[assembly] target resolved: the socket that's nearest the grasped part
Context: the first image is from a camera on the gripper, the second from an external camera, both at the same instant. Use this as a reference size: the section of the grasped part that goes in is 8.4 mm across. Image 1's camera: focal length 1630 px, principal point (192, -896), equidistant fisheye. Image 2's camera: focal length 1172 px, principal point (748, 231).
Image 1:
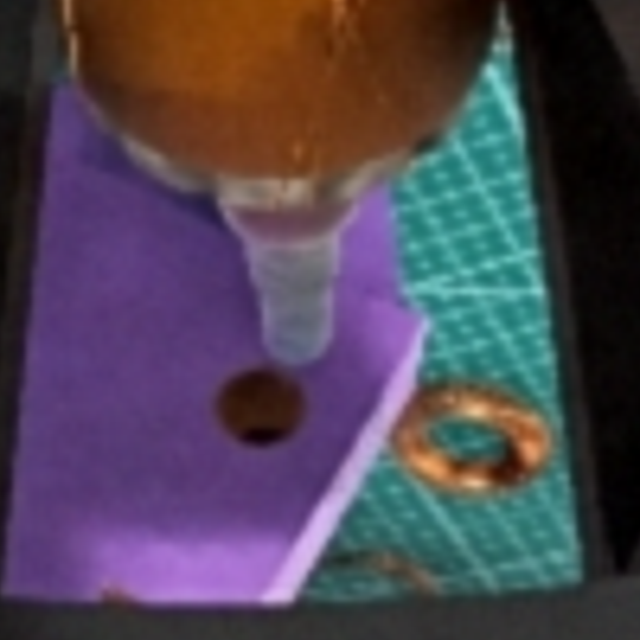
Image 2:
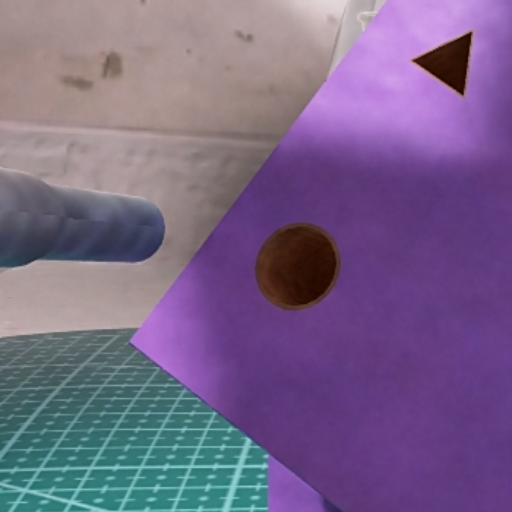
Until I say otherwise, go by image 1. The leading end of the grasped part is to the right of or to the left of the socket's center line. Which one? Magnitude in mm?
4 mm right
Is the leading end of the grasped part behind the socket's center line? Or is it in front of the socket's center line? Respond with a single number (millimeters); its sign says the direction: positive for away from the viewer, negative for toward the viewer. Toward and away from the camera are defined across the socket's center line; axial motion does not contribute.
1
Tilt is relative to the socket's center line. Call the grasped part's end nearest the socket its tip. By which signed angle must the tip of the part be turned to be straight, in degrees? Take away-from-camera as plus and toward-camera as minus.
+7.6°
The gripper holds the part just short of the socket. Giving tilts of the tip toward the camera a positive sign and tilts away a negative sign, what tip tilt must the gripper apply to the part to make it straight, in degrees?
-7.6°
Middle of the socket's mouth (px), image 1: (260, 406)
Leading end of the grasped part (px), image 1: (297, 340)
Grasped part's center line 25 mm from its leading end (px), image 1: (291, 227)
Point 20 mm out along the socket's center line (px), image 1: (256, 357)
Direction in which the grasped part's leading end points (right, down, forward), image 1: [0.06, 0.93, 0.36]
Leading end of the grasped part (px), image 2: (140, 230)
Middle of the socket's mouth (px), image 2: (297, 266)
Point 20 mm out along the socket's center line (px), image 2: (202, 234)
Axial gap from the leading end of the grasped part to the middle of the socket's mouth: 24 mm
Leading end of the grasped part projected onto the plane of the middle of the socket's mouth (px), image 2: (263, 268)
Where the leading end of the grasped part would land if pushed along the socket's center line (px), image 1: (297, 400)
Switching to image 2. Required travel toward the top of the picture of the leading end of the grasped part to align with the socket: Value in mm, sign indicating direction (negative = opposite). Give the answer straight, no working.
1
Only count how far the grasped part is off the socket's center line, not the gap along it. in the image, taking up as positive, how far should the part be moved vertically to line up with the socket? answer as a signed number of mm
+1 mm
